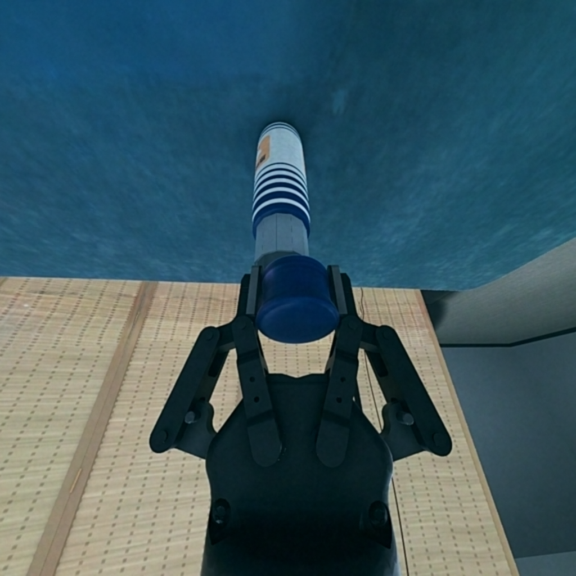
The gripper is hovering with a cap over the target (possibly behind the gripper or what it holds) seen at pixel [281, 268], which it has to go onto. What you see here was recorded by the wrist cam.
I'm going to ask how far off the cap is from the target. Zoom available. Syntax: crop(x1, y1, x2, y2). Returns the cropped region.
crop(210, 220, 370, 380)
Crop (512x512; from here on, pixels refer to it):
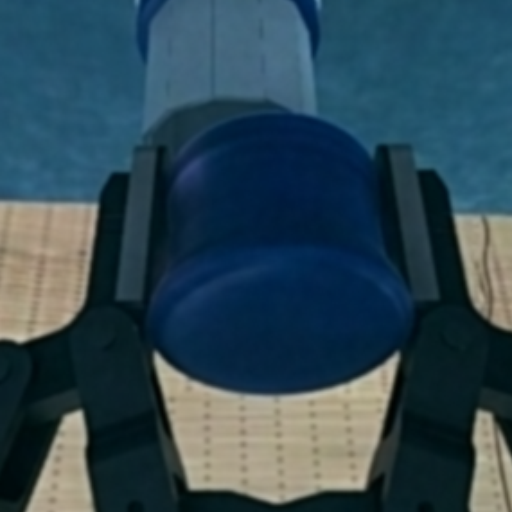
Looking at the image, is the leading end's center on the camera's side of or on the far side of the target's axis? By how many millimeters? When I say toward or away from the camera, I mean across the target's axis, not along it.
2.3 mm to the far side
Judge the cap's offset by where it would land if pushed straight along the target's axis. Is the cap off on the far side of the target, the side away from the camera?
Yes
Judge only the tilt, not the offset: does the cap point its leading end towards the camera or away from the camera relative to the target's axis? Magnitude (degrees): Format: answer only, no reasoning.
11° away
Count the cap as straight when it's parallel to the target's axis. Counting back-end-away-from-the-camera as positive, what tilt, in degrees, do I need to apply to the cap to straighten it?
11 degrees
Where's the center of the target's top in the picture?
[230, 153]
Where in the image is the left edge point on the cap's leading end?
[167, 196]
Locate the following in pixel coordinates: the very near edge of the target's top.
[225, 94]
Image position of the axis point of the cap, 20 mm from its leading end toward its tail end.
[276, 264]
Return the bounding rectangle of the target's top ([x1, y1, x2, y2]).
[142, 95, 319, 199]
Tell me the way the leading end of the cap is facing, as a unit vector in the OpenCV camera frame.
[-0.02, -0.75, 0.66]
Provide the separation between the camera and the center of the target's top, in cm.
14.7 cm
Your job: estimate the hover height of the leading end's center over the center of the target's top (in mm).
9.5
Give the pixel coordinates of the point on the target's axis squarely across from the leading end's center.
[230, 188]
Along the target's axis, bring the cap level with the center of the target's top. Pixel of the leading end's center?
[269, 158]
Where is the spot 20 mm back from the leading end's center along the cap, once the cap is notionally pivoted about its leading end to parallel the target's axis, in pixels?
[275, 274]
